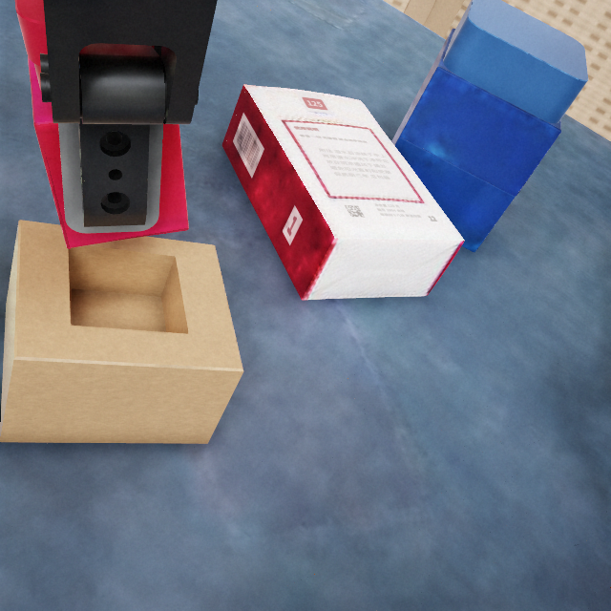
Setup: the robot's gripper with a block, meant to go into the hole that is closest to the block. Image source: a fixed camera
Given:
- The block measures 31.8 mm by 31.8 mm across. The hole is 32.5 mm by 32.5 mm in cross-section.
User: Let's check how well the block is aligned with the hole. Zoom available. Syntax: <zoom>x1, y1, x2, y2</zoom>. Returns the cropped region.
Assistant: <zoom>0, 70, 300, 370</zoom>
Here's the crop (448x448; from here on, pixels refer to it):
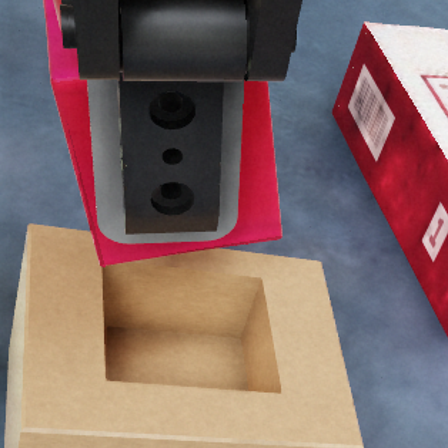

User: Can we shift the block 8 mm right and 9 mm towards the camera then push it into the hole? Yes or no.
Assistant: No. Tilt the block's back end 19 degrees right and 5 degrees away from the camera, pivoting on its bottom. Twist it 3 degrees clockwise, as seen from its back end. Then make that move, and guide it straight in.
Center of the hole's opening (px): (190, 325)
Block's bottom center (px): (181, 197)
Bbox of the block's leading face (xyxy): [86, 135, 283, 269]
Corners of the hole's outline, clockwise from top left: (101, 258), (262, 278), (282, 393), (105, 380)
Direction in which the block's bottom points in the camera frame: [-0.05, 0.67, 0.74]
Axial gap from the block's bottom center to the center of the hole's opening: 23 mm
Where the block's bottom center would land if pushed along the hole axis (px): (158, 285)
